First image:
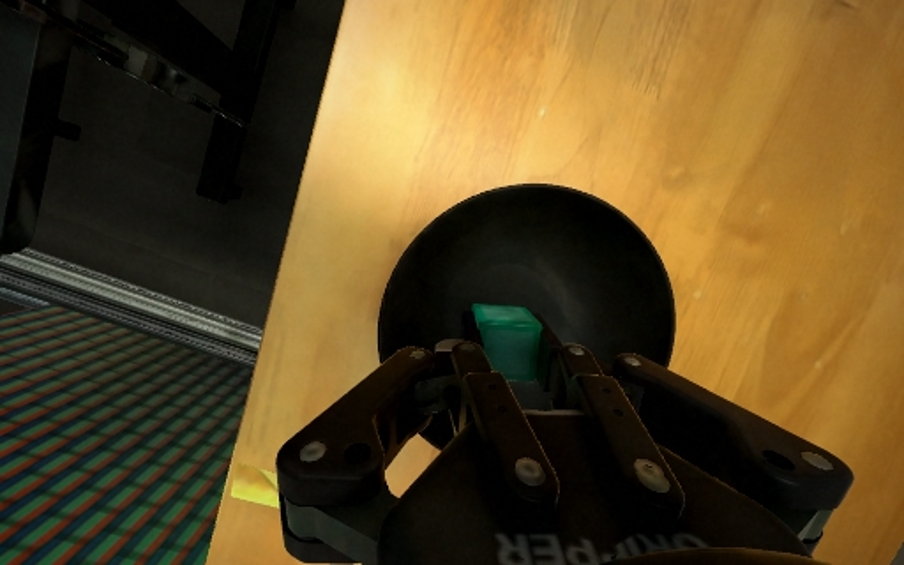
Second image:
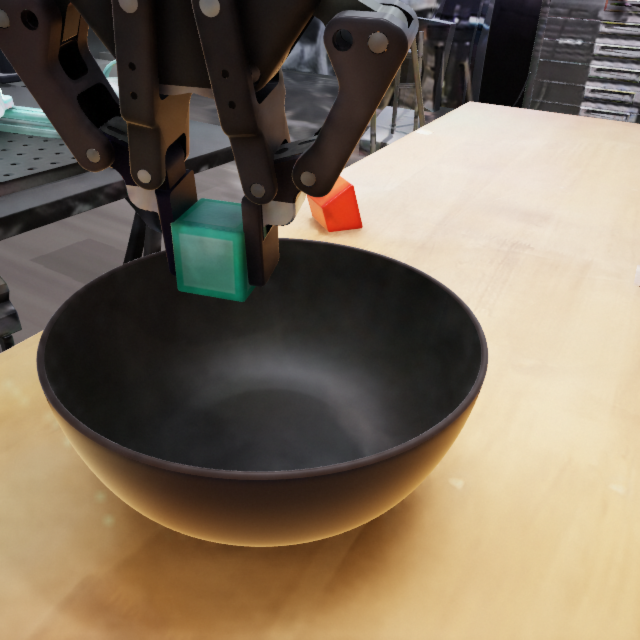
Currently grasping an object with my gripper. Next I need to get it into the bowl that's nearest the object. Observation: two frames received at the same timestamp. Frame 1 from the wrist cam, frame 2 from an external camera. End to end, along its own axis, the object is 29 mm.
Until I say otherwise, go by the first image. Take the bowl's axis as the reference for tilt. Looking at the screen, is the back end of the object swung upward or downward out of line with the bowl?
downward

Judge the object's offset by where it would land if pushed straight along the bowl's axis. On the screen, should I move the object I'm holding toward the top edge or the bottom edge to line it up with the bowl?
bottom

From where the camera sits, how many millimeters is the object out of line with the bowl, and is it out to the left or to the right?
21.2 mm, to the left

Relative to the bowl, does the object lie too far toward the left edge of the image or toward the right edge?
It lies too far toward the left edge.
